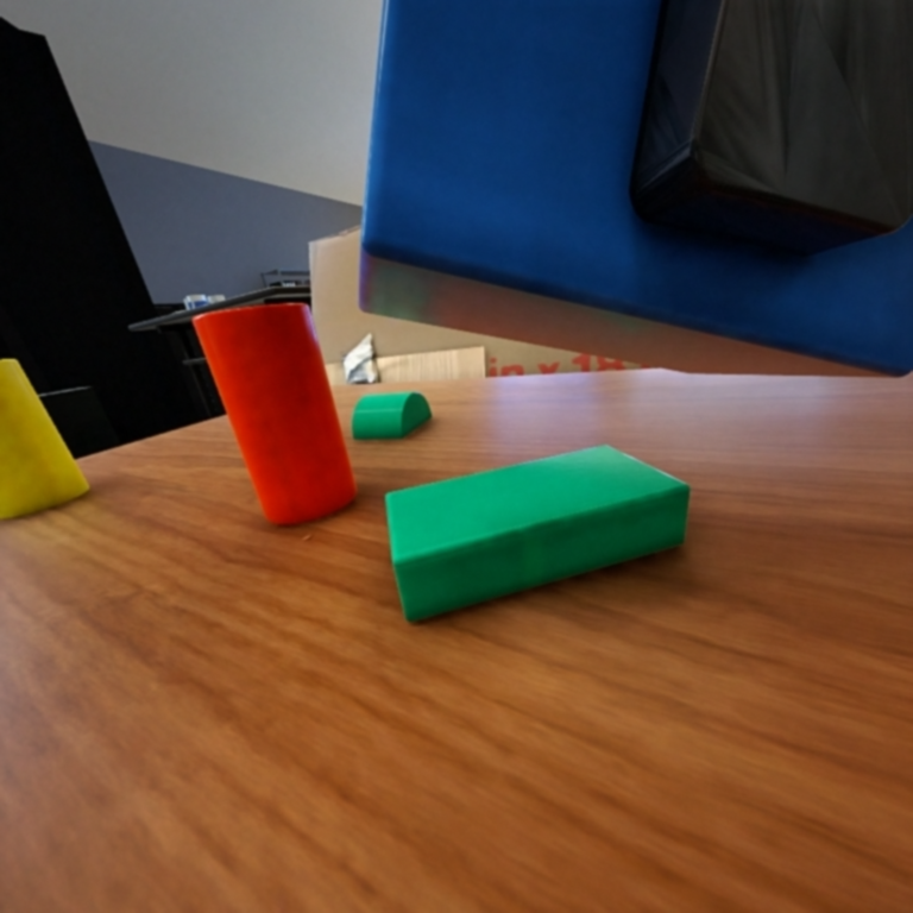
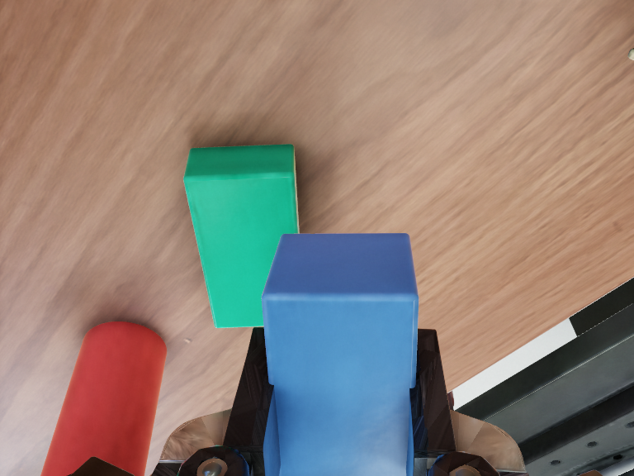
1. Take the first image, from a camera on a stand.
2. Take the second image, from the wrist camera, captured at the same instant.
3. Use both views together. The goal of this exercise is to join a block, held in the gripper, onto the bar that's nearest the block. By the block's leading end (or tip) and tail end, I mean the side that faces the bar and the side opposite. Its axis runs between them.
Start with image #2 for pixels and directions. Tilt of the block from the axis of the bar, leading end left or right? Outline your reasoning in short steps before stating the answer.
Leading end at [346, 342]
20 mm back along its center line: [344, 395]
If it were straight, that would be at [353, 414]
The difference has a component of 10.1 px left
At about 4.54 px/mm, that's 10.1 / 4.54 = 2.2 mm
Its tail end leans asin(2.2 / 20) = 6° that way, so its leading end points right
Answer: right
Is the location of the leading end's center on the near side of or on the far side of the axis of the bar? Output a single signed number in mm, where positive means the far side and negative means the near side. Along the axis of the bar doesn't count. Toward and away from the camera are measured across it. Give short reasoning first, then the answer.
Image #2: leading end at [346, 342], bar at [249, 260]
Image #1: leading end at [602, 341], bar at [523, 488]
Let g be the gap along the axis, d the offset away from image #2's camera, and s the offset to the right in image #2
s ≈ 25.7 mm
In image #2 it looks 18.4 mm out along the axis: 0.71 g + 0.71 d - 0.07 s = 18.4
In image #1 it looks 17.8 mm out along the axis: 0.89 g - 0.14 d - 0.43 s = 17.8
Solving: g = 31.9 mm, d = -3.4 mm
Answer: -3.4
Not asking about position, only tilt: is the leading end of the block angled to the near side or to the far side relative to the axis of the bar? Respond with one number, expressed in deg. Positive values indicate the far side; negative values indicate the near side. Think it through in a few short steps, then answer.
If it were straight, the block would be seen about 52° from end-on
It's seen about 35° from end-on
Its tail end leans 52 - 35 = 17° to the near side, so its leading end points to the far side
Answer: 17
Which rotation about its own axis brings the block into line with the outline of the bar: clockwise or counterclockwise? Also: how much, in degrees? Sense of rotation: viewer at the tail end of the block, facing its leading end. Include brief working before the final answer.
Across its leading end, its midline runs from [288, 341] to [406, 342]
Matched to the bar, that would run from [288, 340] to [406, 343]
So it's rolled about 1° counterclockwise
Answer: clockwise, 1°
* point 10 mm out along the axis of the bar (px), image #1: [520, 446]
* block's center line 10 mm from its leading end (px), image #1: [621, 255]
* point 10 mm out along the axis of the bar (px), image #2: [247, 286]
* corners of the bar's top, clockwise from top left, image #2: [180, 177], [294, 173], [304, 326], [214, 330]
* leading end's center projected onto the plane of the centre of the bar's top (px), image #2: [339, 252]
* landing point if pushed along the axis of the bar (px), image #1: [600, 552]
